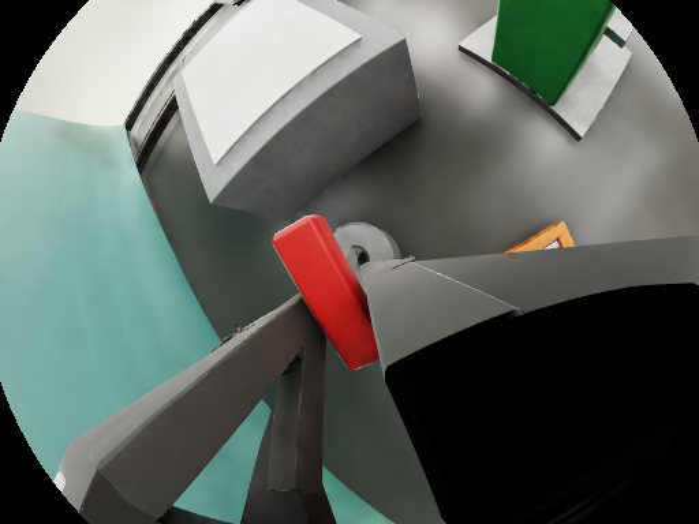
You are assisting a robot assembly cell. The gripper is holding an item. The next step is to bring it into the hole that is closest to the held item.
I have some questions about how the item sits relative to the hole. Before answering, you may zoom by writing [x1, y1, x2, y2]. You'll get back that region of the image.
[300, 170, 440, 310]
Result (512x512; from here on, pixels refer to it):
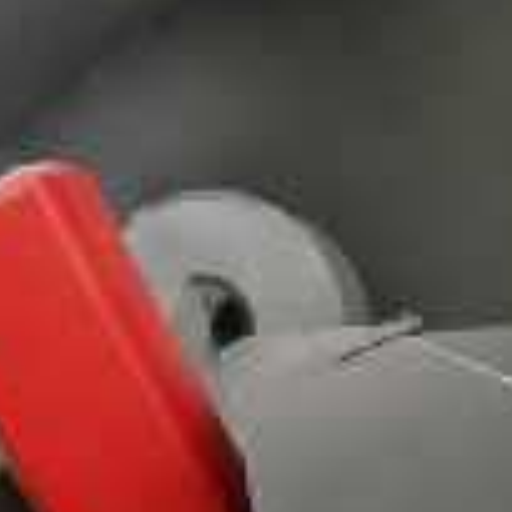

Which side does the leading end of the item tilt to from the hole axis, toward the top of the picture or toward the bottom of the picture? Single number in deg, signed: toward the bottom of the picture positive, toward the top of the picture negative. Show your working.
Leading end at (176, 309)
50 mm back along its center line: (145, 398)
If it were straight, that would be at (5, 305)
The difference has a component of 93.2 px toward the bottom of the picture
At about 10.28 px/mm, that's 93.2 / 10.28 = 9.1 mm
Its back end leans asin(9.1 / 50) = 10° that way, so its leading end points toward the top of the picture
So: -10

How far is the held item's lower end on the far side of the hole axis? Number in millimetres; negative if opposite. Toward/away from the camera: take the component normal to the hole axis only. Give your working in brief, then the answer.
Leading end at (176, 309), hole at (199, 330)
Gap along the axis ≈ 6.0 mm
Pushed straight in, it lands at (189, 310)
Its miss has a component of 10.6 px to the far side
Scale that way ≈ 6.16 px/mm
Offset = 10.6 / 6.16 = 1.7 mm
So: 1.7

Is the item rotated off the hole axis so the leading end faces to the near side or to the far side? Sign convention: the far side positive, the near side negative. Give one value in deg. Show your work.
Leading end at (176, 309)
50 mm back along its center line: (145, 398)
If it were straight, that would be at (5, 305)
The difference has a component of 126.6 px to the near side
At about 9.23 px/mm, that's 126.6 / 9.23 = 13.7 mm
Its back end leans asin(13.7 / 50) = 16° that way, so its leading end points to the far side
So: 16

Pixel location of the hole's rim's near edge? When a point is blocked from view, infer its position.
(252, 330)

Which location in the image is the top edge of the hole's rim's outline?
(199, 276)

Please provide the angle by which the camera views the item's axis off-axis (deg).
10

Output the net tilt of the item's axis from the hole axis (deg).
19
